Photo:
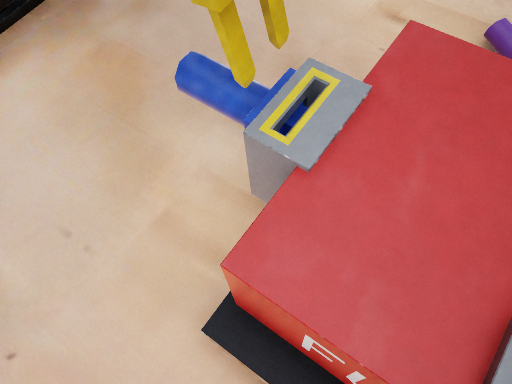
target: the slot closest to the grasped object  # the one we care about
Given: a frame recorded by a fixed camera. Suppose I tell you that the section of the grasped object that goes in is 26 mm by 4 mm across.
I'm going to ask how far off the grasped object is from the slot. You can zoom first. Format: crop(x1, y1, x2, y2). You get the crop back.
crop(190, 0, 420, 230)
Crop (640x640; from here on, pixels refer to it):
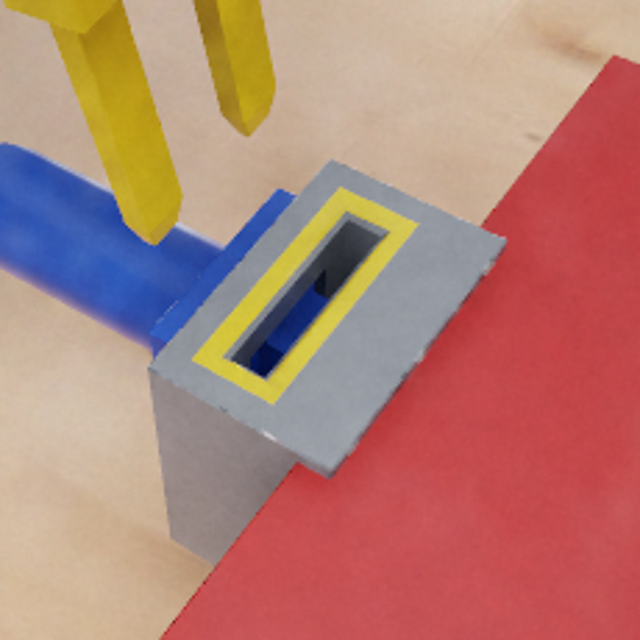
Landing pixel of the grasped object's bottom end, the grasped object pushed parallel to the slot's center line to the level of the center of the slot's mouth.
(211, 239)
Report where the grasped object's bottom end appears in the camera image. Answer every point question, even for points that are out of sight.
(209, 177)
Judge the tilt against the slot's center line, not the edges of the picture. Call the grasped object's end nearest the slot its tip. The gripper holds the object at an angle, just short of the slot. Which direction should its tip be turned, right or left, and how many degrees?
Left, 10 degrees
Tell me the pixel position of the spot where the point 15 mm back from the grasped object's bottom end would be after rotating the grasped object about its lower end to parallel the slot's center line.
(204, 76)
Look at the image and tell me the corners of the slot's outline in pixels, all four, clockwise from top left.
(345, 208), (389, 229), (267, 379), (222, 354)
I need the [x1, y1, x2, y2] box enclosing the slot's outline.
[222, 208, 389, 379]
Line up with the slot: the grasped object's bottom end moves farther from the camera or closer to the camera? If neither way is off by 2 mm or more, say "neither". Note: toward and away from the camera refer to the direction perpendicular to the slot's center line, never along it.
Closer
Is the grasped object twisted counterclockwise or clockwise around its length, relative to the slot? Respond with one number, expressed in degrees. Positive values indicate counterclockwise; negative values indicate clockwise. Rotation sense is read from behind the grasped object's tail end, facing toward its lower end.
-1
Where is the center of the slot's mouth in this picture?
(308, 289)
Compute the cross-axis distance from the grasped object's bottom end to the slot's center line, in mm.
15.0
